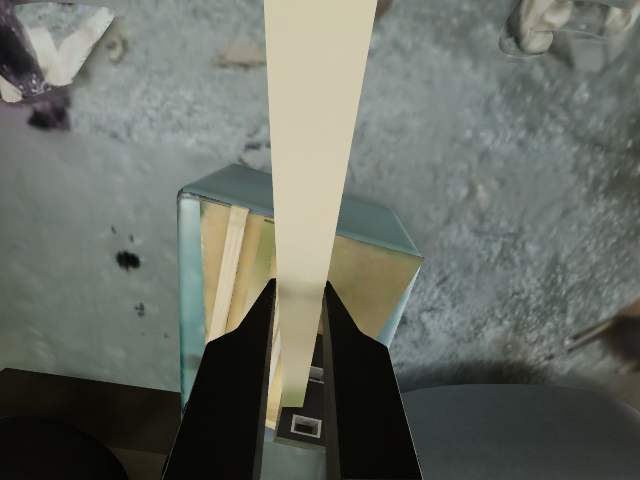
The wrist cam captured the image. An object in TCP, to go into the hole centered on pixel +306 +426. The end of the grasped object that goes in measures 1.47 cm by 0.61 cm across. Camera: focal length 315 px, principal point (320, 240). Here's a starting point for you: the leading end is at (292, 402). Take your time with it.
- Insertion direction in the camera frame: [-0.20, 0.62, 0.76]
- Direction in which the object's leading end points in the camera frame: [-0.09, 0.63, 0.77]
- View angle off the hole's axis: 13°
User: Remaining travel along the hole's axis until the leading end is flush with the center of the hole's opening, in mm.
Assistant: Can't tell exactly from nearly end-on: probably 0 to 24 mm. A look from the side would settle it.
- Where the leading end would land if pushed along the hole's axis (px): (290, 405)
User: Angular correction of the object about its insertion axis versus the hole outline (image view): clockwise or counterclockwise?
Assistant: clockwise
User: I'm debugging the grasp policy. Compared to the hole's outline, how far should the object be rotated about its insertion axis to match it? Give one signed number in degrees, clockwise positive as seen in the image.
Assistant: 9°
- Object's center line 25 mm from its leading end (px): (293, 393)
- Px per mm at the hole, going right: 1.4
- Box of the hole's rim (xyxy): [293, 416, 319, 435]
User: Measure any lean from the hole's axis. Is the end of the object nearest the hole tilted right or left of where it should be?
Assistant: right
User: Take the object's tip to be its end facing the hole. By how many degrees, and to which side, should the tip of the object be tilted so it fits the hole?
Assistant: 7° to the left
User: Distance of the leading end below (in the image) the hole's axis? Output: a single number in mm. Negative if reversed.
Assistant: -13
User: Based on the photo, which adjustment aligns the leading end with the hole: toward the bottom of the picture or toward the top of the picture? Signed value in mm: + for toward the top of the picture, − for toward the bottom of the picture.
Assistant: -13
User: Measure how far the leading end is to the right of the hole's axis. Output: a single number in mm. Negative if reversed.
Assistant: -12
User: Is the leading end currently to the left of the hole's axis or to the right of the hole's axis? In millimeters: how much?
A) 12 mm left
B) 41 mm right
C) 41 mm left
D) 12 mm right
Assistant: A
